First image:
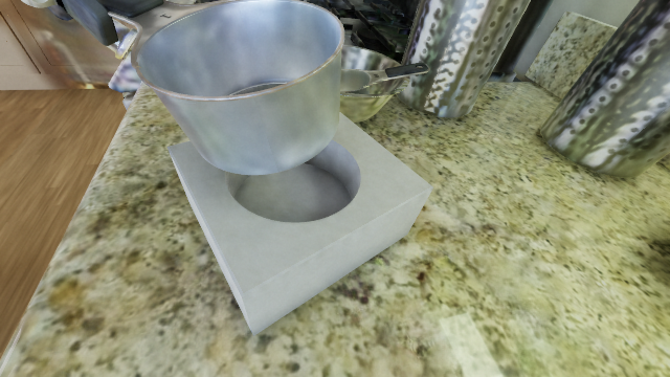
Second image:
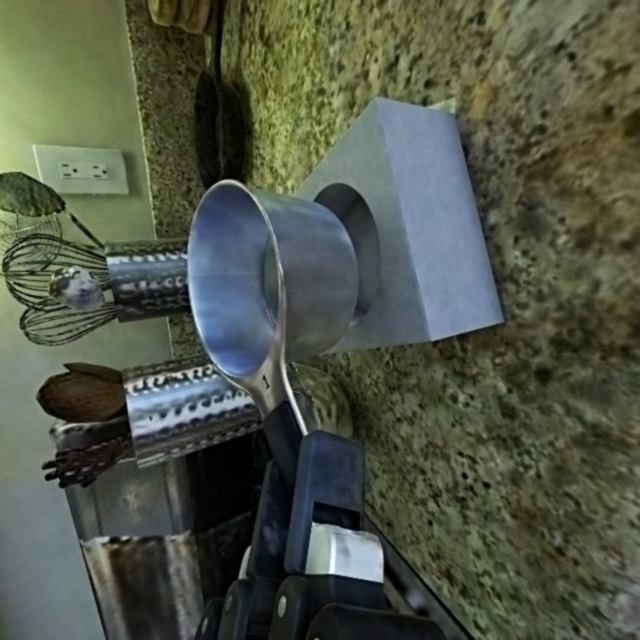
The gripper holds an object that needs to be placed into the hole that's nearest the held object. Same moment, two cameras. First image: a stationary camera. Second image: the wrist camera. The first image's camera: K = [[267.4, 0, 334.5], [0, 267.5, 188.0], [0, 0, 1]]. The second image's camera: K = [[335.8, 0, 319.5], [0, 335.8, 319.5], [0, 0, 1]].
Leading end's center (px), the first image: (268, 122)
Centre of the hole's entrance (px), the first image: (295, 168)
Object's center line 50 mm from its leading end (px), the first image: (240, 27)
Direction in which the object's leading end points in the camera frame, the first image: [0.04, 0.59, 0.80]
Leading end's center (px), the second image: (304, 280)
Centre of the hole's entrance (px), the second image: (334, 257)
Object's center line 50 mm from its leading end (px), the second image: (216, 284)
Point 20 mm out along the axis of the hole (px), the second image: (305, 260)
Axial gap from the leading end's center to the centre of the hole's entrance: 28.7 mm
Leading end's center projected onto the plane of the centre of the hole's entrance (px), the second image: (348, 275)
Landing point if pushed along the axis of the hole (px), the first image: (271, 161)
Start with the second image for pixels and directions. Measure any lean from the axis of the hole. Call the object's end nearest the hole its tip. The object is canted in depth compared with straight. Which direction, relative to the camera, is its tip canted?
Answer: Away from the camera
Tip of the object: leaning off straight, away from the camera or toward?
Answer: Away
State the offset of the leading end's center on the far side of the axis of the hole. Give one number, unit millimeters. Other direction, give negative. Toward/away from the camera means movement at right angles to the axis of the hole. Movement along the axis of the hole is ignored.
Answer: -12.9
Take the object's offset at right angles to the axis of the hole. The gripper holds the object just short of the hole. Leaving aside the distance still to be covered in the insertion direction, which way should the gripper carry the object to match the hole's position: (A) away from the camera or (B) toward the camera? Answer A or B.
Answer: A
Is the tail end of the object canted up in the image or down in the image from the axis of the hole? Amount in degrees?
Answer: Up, 3 deg
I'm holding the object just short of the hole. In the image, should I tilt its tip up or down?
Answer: Up
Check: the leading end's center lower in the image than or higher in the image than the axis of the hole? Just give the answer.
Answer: Lower
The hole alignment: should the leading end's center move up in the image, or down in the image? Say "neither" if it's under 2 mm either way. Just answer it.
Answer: Up
